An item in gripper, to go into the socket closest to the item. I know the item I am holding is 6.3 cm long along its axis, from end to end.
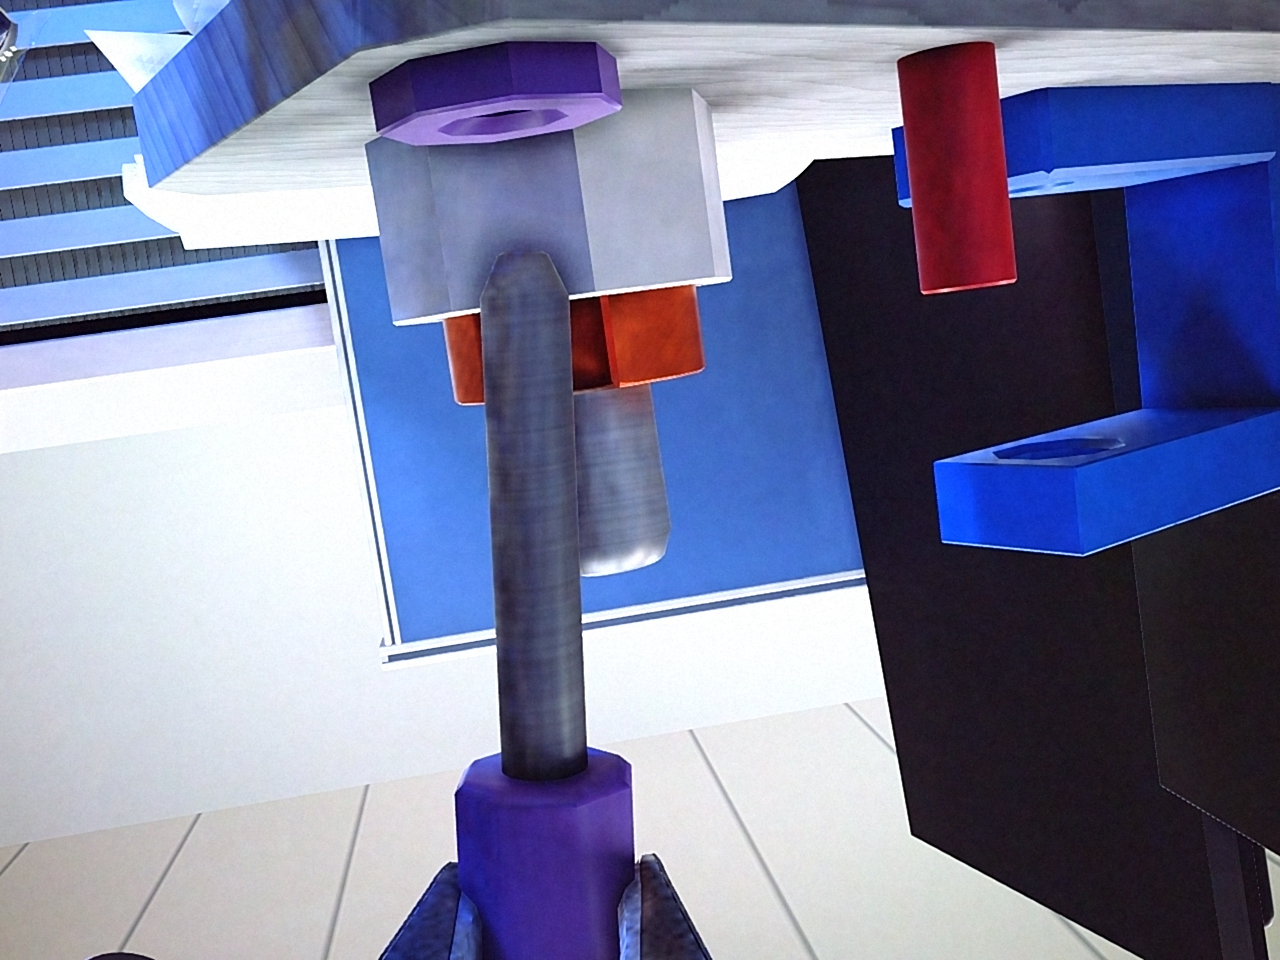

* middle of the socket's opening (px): [502, 122]
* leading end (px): [522, 252]
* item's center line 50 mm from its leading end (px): [549, 870]
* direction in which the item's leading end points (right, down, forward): [-0.04, -1.00, -0.09]
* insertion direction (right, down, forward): [-0.13, -0.98, -0.13]
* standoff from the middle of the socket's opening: 10.2 mm
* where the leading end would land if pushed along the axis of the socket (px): [503, 119]
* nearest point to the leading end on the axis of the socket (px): [521, 253]
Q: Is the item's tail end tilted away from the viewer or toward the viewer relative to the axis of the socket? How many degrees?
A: toward, 2 degrees
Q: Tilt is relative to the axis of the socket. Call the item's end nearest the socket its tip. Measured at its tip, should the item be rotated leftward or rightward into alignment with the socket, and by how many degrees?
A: Leftward, 6°
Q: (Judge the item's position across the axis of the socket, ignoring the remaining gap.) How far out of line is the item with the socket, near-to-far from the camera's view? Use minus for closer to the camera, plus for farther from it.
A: -1.7 mm
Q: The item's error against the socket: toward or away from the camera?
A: Toward
